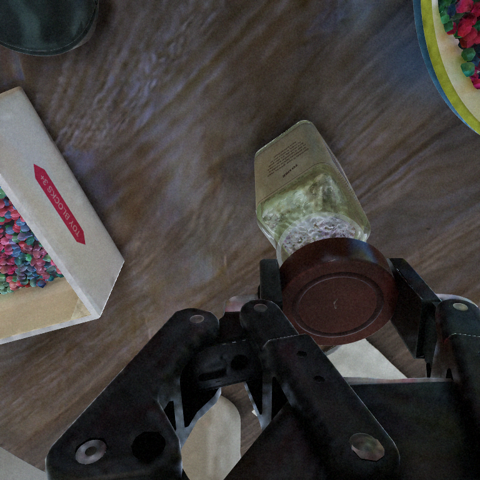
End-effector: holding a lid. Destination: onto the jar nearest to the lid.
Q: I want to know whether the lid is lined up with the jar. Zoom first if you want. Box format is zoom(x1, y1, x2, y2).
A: zoom(240, 160, 430, 350)
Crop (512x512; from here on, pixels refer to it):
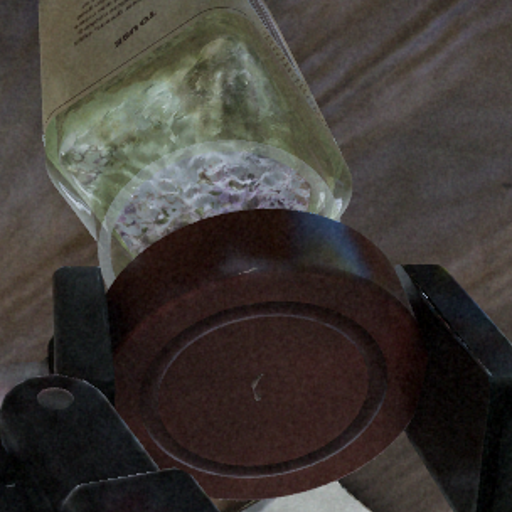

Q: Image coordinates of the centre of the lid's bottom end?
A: [246, 333]

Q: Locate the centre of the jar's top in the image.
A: [218, 246]

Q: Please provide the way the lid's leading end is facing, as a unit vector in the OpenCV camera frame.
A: [0.01, -0.60, 0.80]

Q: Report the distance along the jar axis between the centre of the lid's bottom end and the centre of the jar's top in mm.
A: 20.2 mm

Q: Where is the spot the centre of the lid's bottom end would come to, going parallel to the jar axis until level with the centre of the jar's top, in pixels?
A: [225, 254]

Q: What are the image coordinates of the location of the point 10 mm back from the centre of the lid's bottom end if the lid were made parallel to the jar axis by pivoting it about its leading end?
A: [259, 378]

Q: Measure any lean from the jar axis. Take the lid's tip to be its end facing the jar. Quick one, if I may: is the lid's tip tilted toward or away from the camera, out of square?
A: Toward
